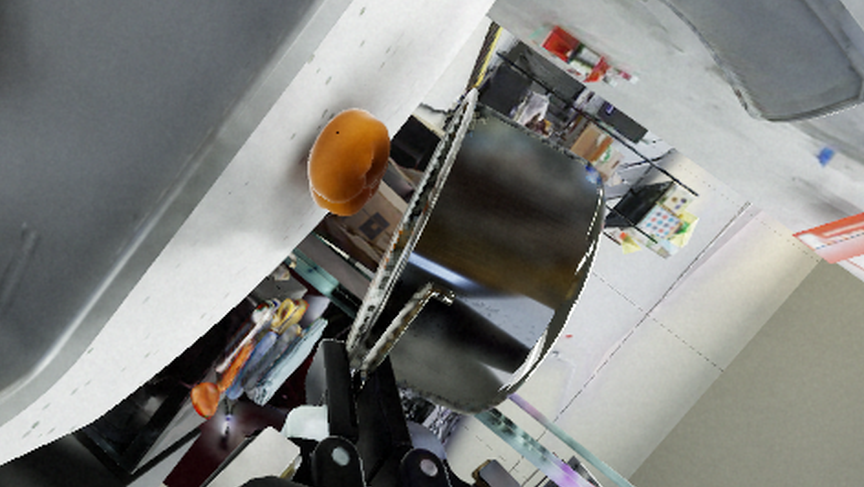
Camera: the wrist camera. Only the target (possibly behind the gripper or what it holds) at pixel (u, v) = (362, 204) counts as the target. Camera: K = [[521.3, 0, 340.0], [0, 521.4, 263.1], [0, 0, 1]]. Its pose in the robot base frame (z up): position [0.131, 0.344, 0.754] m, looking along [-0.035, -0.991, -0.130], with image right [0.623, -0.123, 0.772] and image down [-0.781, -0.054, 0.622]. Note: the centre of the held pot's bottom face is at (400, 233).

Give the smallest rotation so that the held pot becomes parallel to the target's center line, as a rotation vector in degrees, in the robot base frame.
[-6, -13, 0]
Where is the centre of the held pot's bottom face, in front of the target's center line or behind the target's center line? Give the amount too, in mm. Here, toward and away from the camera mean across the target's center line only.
Hard to tell from this view: somewhere between 1.0 mm in front and 19.0 mm behind. A closer look or another angle would help.
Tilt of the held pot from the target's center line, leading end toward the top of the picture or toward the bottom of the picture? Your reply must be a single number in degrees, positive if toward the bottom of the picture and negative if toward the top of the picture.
13
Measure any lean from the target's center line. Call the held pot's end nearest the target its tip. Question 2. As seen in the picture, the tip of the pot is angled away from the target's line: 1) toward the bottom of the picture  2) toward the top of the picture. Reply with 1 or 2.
1
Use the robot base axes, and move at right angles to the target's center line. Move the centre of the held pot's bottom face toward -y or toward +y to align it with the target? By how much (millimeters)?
Can't tell exactly from this view: somewhere between 4.0 mm -y and 14.0 mm +y. I'd look again from closer, or from another side.
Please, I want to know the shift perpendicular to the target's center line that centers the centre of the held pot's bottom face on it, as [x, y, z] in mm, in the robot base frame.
[-0.9, 8.5, 0.0]
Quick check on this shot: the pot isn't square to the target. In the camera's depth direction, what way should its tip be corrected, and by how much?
Away from the camera, 7°
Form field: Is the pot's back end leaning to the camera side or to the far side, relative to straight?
The back end leans 7° to the far side.
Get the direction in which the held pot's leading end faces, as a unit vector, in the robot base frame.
[-0.23, 0.10, -0.97]
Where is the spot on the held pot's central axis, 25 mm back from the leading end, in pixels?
(452, 257)
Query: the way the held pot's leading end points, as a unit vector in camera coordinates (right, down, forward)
[-0.90, -0.43, 0.03]
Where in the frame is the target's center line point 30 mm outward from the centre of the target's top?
(418, 247)
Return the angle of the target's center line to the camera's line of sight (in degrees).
80
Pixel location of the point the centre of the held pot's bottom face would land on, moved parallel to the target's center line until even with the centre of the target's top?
(365, 205)
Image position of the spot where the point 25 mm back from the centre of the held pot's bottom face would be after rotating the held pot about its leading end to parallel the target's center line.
(446, 269)
